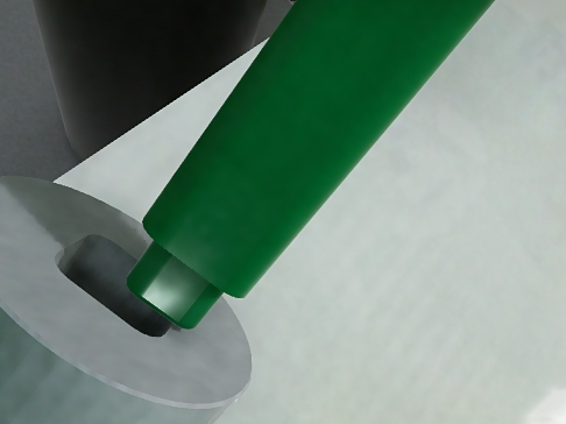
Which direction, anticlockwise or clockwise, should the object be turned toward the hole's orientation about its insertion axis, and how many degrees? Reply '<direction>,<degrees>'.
clockwise,3
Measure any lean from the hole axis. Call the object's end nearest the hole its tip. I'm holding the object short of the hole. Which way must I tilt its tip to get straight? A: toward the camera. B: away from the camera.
A
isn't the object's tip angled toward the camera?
no
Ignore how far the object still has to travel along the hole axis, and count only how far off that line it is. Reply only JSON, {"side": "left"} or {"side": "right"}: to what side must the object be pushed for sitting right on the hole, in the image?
{"side": "left"}
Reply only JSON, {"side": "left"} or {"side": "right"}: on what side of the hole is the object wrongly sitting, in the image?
{"side": "right"}
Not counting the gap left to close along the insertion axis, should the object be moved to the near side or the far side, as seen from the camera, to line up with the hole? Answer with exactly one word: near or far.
near
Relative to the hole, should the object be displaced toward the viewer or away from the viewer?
Toward the viewer
